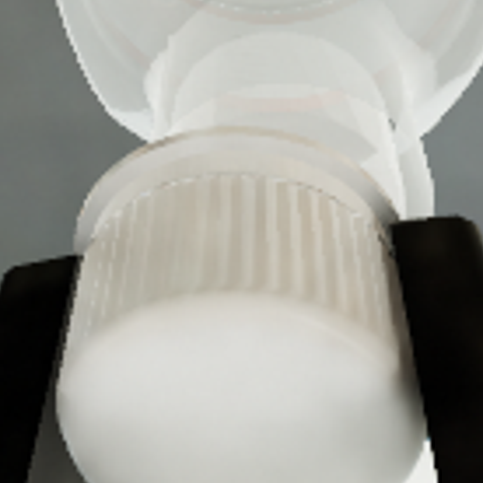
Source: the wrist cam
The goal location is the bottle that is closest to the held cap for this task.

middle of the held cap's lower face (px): [239, 251]
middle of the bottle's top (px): [281, 212]
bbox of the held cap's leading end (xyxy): [76, 121, 405, 363]
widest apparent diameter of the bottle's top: 247 px
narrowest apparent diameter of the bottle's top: 195 px
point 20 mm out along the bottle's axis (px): [286, 406]
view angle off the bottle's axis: 41°
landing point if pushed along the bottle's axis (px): [240, 194]

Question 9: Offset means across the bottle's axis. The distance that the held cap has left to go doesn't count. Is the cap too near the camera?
Yes

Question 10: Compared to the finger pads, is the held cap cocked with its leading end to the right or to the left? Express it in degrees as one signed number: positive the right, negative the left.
-1

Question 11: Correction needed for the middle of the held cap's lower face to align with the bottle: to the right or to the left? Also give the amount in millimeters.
right, 3.6 mm

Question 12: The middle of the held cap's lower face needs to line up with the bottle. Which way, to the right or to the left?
right

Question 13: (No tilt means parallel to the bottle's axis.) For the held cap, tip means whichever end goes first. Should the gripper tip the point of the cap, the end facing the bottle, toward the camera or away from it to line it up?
Away from it

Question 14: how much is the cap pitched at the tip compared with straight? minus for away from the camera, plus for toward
+4°
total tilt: 4°
